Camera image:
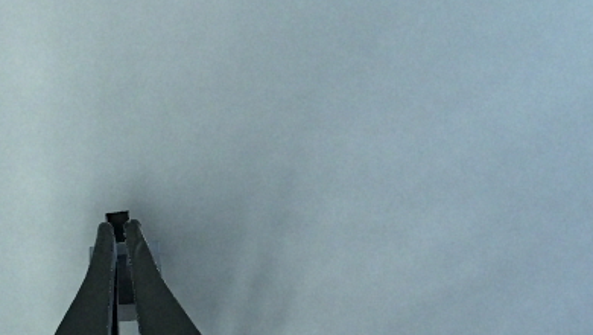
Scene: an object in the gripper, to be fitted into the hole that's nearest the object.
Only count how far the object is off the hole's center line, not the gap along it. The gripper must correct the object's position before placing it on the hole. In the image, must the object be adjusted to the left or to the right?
To the left
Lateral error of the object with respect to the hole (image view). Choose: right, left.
Right
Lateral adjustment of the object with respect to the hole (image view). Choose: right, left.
Left
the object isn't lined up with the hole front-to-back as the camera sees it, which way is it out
back, away from the camera
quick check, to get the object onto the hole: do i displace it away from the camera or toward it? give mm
toward the camera, 3.2 mm
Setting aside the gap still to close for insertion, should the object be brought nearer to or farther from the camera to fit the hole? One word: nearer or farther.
nearer
